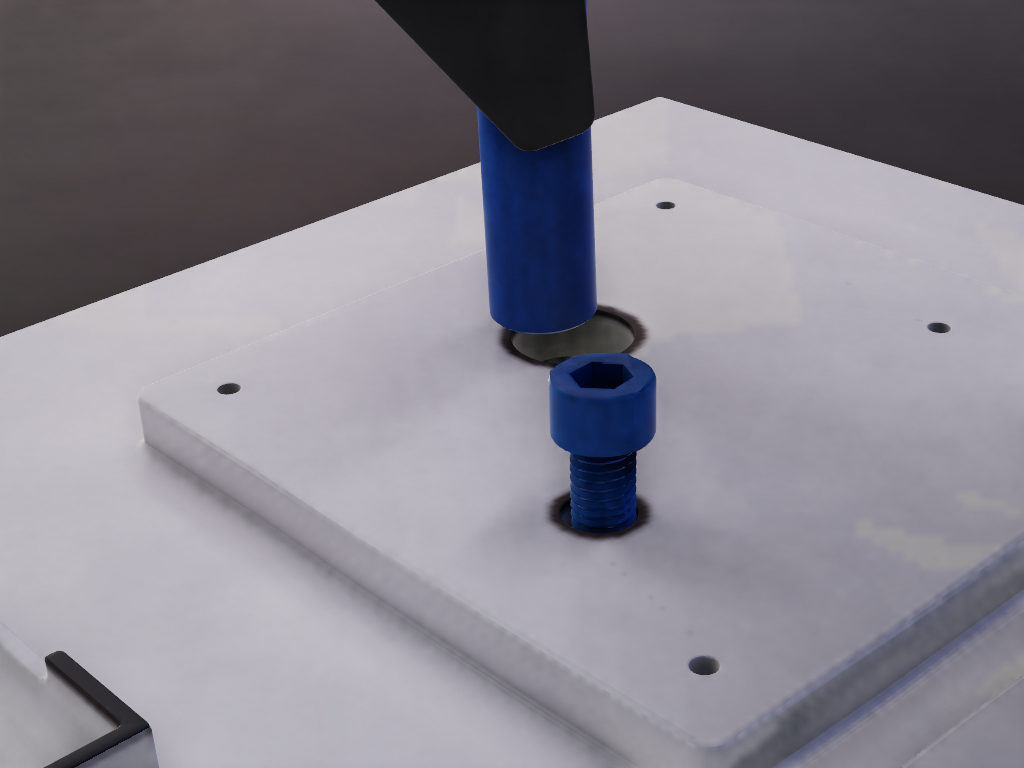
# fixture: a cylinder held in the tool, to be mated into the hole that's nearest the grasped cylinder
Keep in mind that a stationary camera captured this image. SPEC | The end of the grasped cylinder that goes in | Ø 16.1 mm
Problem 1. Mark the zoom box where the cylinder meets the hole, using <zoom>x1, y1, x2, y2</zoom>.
<zoom>360, 100, 660, 400</zoom>
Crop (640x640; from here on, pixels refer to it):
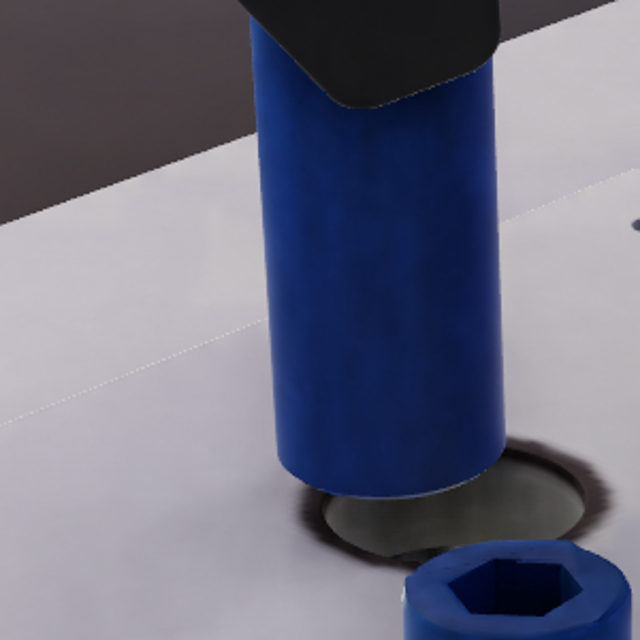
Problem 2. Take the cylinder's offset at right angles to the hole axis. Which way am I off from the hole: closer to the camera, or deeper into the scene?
Deeper into the scene.
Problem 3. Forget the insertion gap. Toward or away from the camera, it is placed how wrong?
Too far away from the camera
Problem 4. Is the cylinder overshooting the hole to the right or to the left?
left
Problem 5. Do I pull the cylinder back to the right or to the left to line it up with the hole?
right
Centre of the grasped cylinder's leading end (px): [391, 452]
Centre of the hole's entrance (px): [453, 500]
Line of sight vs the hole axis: 63.3 degrees
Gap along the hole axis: 3.3 mm
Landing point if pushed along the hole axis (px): [393, 495]
